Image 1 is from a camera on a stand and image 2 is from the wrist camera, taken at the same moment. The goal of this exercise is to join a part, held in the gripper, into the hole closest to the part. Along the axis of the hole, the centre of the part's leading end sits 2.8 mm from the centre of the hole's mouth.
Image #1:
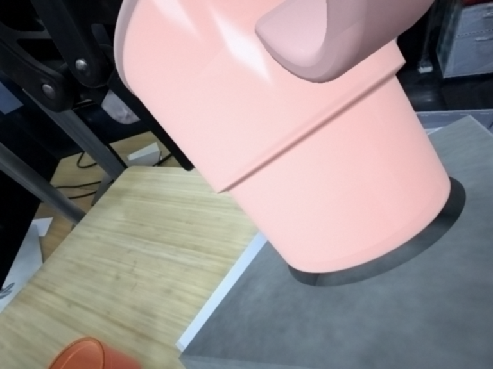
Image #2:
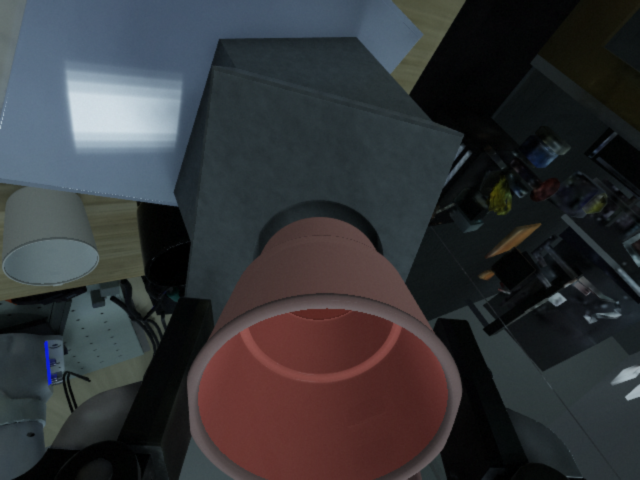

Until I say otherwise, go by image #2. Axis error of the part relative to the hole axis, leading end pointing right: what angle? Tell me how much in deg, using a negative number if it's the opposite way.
-1
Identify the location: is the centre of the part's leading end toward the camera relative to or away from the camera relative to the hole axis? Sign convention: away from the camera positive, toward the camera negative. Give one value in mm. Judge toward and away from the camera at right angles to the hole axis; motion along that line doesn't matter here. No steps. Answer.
+2.7
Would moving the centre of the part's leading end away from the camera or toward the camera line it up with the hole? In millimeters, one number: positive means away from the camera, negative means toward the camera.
-2.7
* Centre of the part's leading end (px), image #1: (355, 218)
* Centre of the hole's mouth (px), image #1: (359, 223)
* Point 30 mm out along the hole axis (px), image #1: (302, 141)
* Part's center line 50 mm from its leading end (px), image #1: (256, 74)
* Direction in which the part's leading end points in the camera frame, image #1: [0.58, 0.82, 0.05]
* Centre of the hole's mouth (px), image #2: (318, 262)
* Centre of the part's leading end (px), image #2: (319, 271)
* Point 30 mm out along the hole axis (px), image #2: (318, 306)
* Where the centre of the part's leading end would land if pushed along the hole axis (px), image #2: (319, 268)
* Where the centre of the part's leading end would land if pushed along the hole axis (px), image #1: (361, 226)
